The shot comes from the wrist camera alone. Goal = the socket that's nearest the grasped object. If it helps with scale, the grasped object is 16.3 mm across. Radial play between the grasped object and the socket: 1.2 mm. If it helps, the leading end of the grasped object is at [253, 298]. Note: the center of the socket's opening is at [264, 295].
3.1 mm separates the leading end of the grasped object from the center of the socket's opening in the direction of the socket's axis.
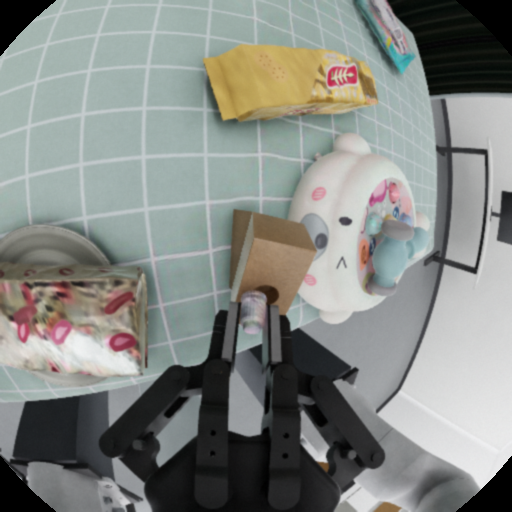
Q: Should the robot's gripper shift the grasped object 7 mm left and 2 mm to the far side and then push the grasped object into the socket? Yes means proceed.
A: No. That move goes the wrong way. Swing the grasped object's rear end 4° right and 4° to the near side, pivoting on its leading end. Move the grasped object 7 mm right and 2 mm to the far side. Then slide it straight in.

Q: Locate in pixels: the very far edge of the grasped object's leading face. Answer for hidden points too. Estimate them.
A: [254, 306]

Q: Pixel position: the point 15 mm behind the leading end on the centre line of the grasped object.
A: [252, 317]

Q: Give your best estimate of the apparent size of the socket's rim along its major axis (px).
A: 29

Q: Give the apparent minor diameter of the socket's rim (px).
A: 20

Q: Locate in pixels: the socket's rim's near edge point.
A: [264, 285]

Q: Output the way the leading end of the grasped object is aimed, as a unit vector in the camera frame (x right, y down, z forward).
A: [0.04, -0.62, 0.78]

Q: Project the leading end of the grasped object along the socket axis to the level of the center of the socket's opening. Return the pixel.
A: [253, 294]

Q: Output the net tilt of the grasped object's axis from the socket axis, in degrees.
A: 6
